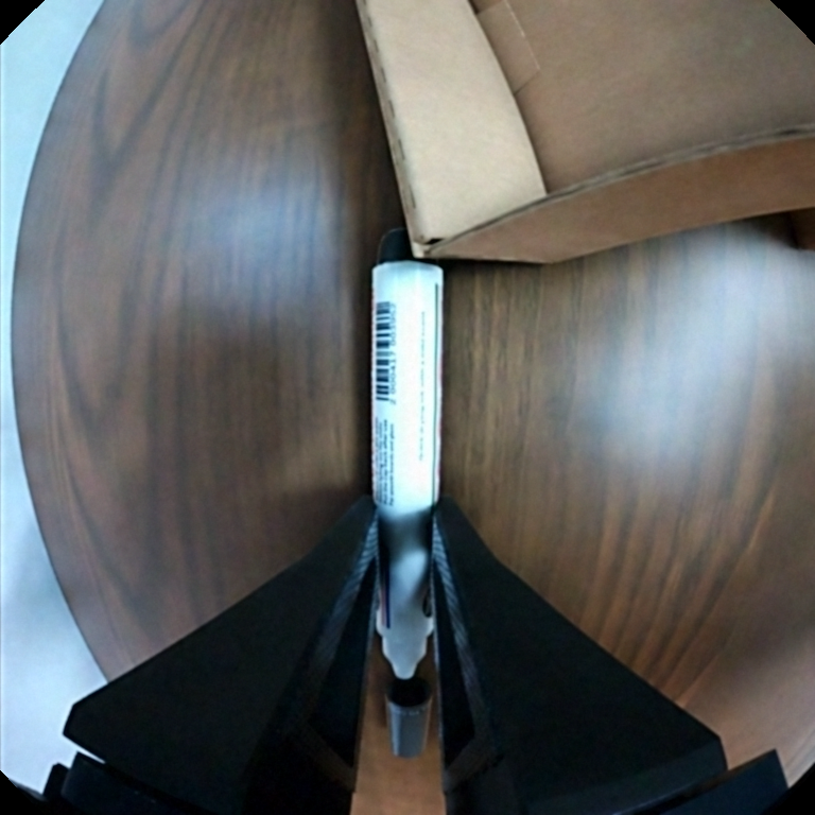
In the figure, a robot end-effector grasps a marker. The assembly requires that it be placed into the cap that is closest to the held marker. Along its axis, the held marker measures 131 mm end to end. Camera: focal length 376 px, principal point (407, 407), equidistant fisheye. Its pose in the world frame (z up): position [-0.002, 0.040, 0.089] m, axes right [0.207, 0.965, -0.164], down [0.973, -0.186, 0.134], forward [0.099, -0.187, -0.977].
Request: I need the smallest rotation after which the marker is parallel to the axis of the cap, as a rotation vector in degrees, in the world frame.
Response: [0, 1, 0]
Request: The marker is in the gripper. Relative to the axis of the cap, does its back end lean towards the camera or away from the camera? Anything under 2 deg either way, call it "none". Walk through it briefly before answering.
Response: Leading end at (404, 684)
50 mm back along its center line: (405, 561)
If it were straight, that would be at (405, 562)
The difference has a component of 1.0 px away from the camera
At about 1.96 px/mm, that's 1.0 / 1.96 = 0.5 mm
Its back end leans asin(0.5 / 50) = 1° that way, so its leading end points towards the camera
Answer: none
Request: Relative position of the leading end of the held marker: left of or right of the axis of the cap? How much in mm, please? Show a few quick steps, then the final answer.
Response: Leading end at (404, 684), cap at (408, 690)
Gap along the axis ≈ 4.0 mm
Pushed straight in, it lands at (404, 691)
Its miss has a component of 4.6 px left
Scale that way ≈ 3.04 px/mm
Offset = 4.6 / 3.04 = 1.5 mm
Answer: 1.5 mm left
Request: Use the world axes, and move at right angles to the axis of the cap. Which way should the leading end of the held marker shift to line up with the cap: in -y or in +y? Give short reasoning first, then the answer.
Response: Move right ≈ 1.5 mm, along [0.22, 0.96, -0.15]
Move away from the camera ≈ 0.5 mm, along [-0.03, -0.15, -0.99]
y: 1.5 × 0.96 + 0.5 × -0.15 = 1.4 mm
Answer: +y
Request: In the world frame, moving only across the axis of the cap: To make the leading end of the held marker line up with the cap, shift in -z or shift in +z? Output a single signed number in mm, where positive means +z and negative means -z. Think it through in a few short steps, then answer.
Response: Move right ≈ 1.5 mm, along [0.22, 0.96, -0.15]
Move away from the camera ≈ 0.5 mm, along [-0.03, -0.15, -0.99]
z: 1.5 × -0.15 + 0.5 × -0.99 = -0.7 mm
Answer: -0.7
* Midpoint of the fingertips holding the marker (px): (406, 515)
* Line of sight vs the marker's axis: 40 deg
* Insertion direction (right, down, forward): [-0.01, 0.99, 0.14]
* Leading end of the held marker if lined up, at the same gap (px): (409, 683)
